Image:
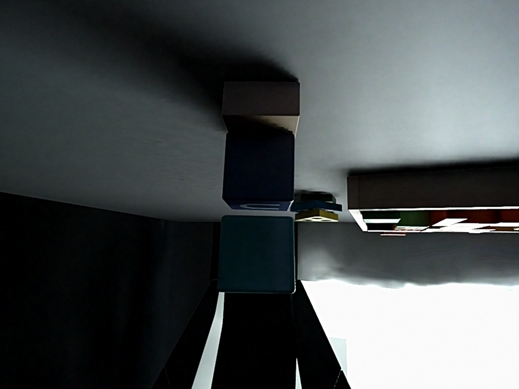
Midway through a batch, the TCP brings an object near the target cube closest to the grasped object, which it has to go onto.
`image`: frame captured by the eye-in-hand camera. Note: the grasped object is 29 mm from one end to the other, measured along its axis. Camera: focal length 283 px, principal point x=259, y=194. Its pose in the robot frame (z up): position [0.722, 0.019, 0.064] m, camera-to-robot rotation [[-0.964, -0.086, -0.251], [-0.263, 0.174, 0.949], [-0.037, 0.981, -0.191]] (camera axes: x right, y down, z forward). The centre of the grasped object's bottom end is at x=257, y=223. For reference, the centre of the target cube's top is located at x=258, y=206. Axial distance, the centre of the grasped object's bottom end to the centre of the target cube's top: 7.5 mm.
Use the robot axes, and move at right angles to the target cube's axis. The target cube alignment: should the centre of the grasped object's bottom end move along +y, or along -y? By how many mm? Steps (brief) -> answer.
Move right ≈ 0.4 mm, along [-0.97, -0.25, 0.00]
Move to the far side ≈ -0.4 mm, along [-0.25, 0.97, 0.00]
y: 0.4 × -0.25 + -0.4 × 0.97 = -0.5 mm
So: 0.5 mm -y
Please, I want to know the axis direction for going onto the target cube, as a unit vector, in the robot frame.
[0.00, 0.00, -1.00]
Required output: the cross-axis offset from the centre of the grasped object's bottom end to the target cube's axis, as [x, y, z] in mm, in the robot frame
[-0.3, -0.5, 0.0]
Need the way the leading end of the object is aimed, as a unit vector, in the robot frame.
[-0.02, 0.14, -0.99]
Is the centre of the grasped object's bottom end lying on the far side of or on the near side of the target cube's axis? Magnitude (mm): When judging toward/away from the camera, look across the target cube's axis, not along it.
Can't tell exactly from this view: probably between 2.0 mm to the near side and 11.0 mm to the far side. A closer look or another angle would help.
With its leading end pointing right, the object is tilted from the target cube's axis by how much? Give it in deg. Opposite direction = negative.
-1
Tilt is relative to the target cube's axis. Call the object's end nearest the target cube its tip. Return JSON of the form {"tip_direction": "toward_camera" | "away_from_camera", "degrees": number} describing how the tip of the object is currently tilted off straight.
{"tip_direction": "away_from_camera", "degrees": 8}
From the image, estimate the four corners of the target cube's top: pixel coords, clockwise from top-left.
x=220, y=199, x=294, y=201, x=289, y=211, x=230, y=209
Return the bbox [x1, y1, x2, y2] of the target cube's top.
[220, 199, 294, 211]
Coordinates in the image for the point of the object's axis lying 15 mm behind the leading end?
x=256, y=257
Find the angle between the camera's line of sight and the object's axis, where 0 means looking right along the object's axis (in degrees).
77
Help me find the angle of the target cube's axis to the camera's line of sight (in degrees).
81
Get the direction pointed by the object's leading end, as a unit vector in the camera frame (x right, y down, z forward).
[0.02, -0.95, 0.32]
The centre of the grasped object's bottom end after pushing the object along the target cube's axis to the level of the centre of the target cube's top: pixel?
x=258, y=206
